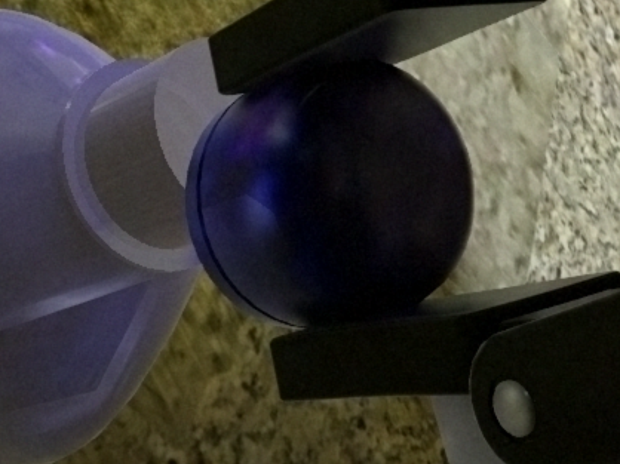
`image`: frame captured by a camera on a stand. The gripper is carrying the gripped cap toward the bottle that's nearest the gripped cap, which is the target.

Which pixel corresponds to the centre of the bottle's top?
(234, 127)
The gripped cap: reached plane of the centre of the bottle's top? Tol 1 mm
No
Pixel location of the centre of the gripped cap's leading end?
(296, 204)
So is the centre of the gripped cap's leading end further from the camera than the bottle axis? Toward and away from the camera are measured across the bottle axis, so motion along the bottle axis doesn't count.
No
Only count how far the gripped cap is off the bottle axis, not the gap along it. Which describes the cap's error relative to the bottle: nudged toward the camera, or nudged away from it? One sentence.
It's nudged toward the camera.
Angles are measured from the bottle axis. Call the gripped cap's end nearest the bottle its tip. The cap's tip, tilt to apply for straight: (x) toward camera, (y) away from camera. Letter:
x
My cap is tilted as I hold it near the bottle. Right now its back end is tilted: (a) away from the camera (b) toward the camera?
b
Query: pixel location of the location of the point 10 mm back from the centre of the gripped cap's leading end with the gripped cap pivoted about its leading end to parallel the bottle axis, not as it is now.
(352, 184)
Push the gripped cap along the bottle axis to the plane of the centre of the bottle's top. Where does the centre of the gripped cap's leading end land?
(249, 220)
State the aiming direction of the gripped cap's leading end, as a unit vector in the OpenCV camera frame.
[-0.54, 0.25, 0.80]
